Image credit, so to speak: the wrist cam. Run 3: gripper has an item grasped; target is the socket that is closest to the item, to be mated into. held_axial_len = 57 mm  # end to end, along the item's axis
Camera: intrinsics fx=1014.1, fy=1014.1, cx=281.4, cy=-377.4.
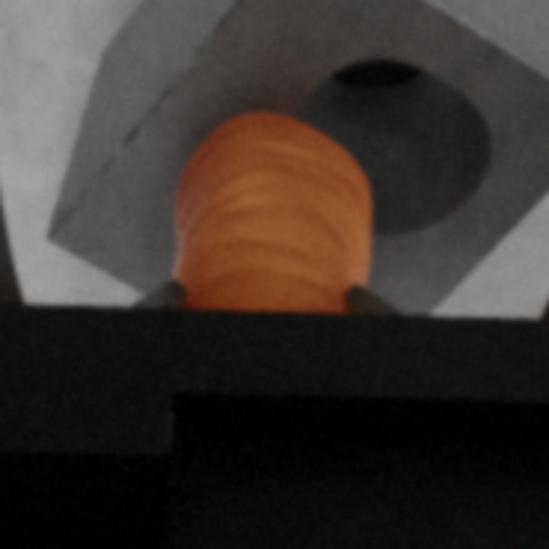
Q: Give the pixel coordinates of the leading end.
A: (269, 196)

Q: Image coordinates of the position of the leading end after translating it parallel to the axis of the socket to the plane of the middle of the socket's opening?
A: (269, 191)

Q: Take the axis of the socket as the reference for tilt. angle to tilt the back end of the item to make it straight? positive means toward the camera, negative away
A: -5.1°

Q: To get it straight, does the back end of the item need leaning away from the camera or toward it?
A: Away from the camera

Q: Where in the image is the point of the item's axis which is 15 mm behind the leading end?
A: (265, 272)

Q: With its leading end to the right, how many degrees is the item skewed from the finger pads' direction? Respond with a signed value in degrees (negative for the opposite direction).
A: 1.3

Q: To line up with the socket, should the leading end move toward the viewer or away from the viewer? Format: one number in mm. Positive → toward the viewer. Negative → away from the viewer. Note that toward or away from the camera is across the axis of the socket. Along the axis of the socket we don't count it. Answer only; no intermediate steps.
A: 8

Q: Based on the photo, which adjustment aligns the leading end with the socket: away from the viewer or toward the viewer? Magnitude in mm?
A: 8 mm toward

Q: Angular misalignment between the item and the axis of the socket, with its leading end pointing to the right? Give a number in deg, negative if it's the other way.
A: -0.8

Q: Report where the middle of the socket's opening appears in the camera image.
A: (383, 149)

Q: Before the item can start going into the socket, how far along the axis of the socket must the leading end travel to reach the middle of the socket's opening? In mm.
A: 1 mm

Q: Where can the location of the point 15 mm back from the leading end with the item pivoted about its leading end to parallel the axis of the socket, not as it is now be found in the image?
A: (264, 279)

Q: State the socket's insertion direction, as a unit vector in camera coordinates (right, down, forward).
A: [0.03, -0.27, 0.96]

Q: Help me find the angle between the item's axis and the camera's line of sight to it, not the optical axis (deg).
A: 39.8
